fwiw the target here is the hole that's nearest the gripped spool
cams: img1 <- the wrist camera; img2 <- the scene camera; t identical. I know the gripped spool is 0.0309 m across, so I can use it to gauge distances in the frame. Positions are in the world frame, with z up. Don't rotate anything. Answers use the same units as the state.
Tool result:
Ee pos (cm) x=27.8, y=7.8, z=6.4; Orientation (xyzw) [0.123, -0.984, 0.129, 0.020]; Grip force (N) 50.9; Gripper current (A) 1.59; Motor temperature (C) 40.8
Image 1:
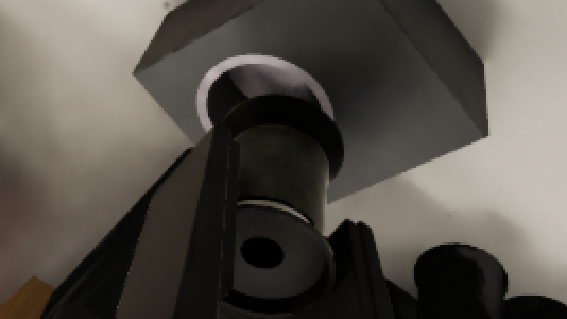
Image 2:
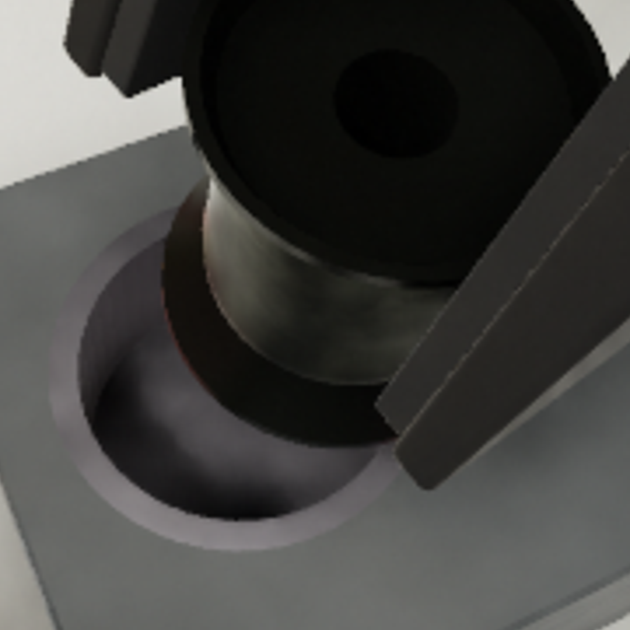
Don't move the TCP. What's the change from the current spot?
x=0.0, y=0.0, z=0.0
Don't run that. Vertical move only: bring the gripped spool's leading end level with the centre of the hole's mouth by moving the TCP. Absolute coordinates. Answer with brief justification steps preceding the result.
Now at x=27.8, y=7.8, z=6.4
Move by x=0.0, y=0.0, z=-1.4
x: 27.8 + 0.0 = 27.8
y: 7.8 + 0.0 = 7.8
z: 6.4 - 1.4 = 5.0
Answer: x=27.8, y=7.8, z=5.0
